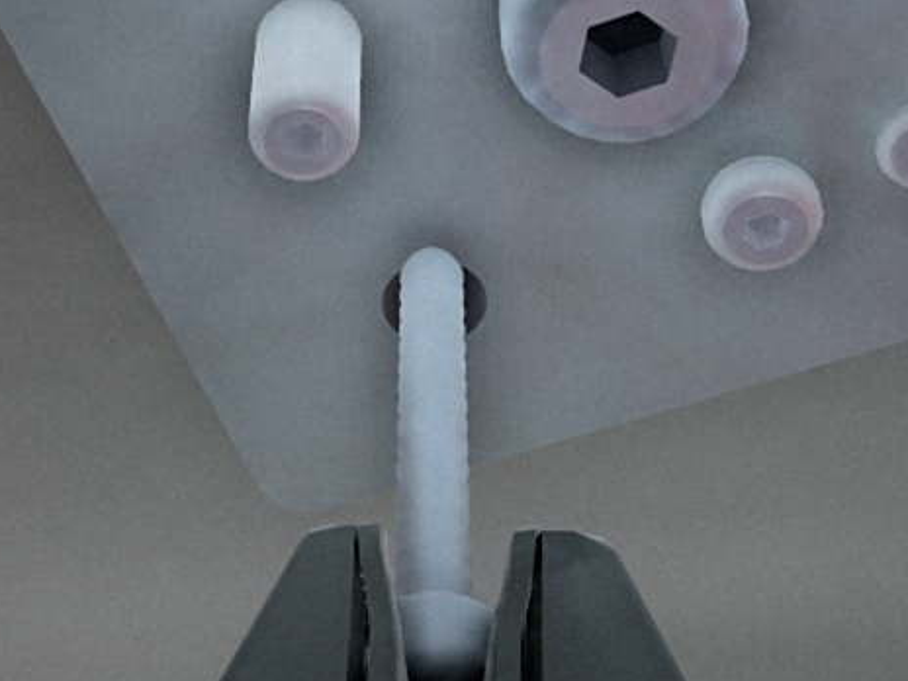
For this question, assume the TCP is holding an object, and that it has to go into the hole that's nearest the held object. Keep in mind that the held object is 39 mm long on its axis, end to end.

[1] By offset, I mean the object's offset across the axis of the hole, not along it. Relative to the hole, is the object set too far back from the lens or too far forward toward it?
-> Too far forward toward the lens, 3 mm.
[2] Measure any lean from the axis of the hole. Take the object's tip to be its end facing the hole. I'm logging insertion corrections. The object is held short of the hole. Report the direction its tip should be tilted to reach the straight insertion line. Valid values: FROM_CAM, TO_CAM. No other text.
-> TO_CAM
